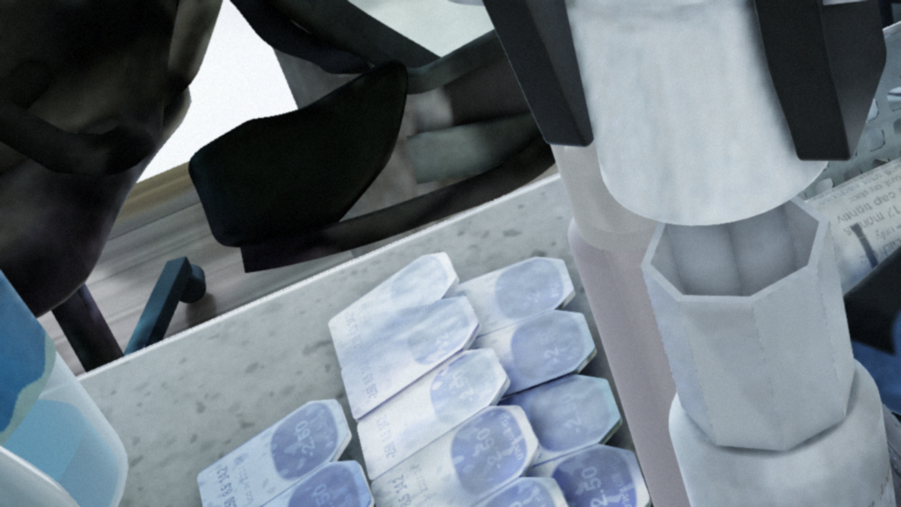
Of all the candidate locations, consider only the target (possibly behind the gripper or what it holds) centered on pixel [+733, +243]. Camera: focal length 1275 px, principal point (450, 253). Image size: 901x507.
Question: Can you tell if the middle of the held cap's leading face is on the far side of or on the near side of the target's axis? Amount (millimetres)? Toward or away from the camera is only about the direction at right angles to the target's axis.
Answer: 5.0 mm to the far side
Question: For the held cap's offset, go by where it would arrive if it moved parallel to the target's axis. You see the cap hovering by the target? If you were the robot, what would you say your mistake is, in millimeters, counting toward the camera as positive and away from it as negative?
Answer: -5.0 mm
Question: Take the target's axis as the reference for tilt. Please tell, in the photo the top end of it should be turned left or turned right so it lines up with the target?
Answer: left
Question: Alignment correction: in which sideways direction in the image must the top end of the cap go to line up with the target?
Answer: Left
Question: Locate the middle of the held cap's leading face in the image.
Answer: (716, 160)
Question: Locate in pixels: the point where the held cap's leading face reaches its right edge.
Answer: (831, 136)
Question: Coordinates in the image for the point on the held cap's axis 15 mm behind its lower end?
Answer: (701, 76)
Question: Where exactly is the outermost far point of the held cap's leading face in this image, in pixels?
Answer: (702, 101)
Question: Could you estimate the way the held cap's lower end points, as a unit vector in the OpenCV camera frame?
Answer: [0.27, 0.76, 0.59]
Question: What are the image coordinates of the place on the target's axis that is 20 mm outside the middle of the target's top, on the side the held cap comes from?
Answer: (708, 136)
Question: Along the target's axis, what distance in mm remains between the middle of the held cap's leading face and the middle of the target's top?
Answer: 12.2 mm
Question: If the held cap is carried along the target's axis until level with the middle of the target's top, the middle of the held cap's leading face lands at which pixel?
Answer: (731, 223)
